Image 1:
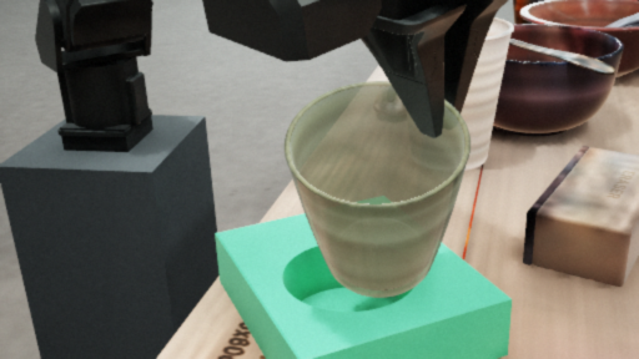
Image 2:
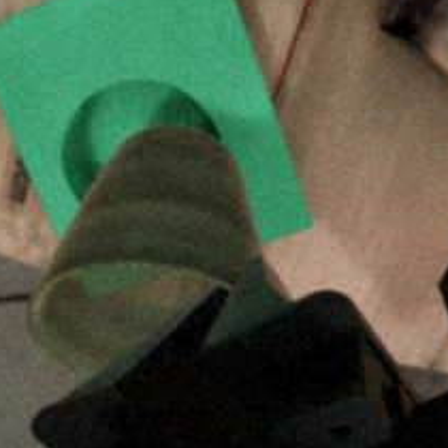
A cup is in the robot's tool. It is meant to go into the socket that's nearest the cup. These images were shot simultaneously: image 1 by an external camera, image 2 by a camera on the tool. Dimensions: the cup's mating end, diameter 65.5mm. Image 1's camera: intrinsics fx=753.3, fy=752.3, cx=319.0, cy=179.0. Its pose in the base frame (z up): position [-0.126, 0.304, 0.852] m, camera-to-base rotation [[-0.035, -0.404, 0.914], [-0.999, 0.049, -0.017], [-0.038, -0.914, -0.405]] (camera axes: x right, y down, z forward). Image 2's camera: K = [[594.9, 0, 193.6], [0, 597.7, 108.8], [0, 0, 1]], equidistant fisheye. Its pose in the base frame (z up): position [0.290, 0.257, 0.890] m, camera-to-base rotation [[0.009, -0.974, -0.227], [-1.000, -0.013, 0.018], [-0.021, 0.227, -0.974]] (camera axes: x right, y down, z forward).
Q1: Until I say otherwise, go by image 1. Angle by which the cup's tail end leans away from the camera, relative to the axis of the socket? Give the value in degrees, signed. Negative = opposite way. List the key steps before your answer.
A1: If it were straight, the cup would be seen about 60° from end-on
It's seen about 38° from end-on
Its tail end leans 60 - 38 = 22° towards the camera, so its leading end points away from the camera
So: -22
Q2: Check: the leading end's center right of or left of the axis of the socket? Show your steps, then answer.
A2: Leading end at (379, 256), socket at (349, 273)
Gap along the axis ≈ 10.9 mm
Pushed straight in, it lands at (379, 274)
Its miss has a component of 29.7 px right
Scale that way ≈ 1.93 px/mm
Offset = 29.7 / 1.93 = 15.4 mm
So: Right
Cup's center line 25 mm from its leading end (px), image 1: (378, 224)
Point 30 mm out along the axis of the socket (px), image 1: (348, 222)
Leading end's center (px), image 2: (175, 174)
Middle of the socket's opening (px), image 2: (141, 160)
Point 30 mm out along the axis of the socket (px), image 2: (133, 184)
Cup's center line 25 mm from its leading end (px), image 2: (169, 218)
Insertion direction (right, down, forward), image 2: [0.02, -0.23, 0.97]
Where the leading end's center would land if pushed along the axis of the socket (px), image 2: (176, 166)
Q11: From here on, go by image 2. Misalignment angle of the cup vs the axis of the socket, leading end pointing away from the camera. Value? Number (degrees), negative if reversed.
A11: -22
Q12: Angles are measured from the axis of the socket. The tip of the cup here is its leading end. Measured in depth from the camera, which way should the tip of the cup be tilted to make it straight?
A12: Away from the camera
